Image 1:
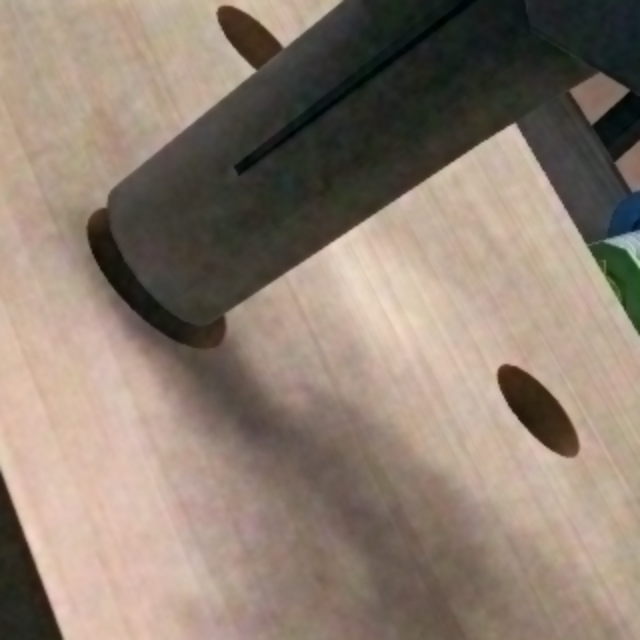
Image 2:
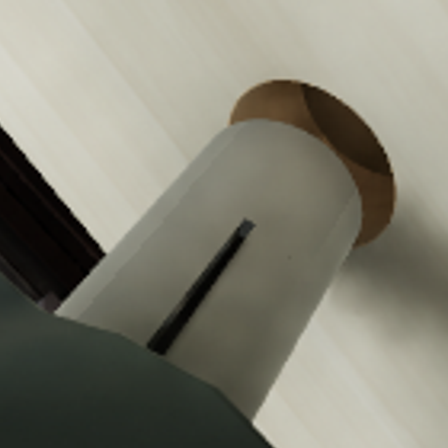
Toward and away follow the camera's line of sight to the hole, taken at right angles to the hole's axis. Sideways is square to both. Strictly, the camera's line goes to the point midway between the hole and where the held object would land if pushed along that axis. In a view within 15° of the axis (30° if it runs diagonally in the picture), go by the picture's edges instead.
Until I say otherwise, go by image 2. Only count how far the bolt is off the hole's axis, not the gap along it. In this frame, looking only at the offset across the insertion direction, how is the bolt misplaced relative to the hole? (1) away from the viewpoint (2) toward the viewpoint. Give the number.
1
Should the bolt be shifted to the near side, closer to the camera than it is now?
Yes
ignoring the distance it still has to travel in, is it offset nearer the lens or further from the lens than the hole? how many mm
further from the lens, 2.0 mm
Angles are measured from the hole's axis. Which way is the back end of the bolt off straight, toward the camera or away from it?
Toward the camera, by 6°.
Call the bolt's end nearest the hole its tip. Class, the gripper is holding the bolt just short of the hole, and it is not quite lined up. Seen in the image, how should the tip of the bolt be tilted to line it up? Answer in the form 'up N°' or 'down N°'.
down 6°
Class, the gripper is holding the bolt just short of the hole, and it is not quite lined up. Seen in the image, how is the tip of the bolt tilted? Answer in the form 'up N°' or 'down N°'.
up 6°
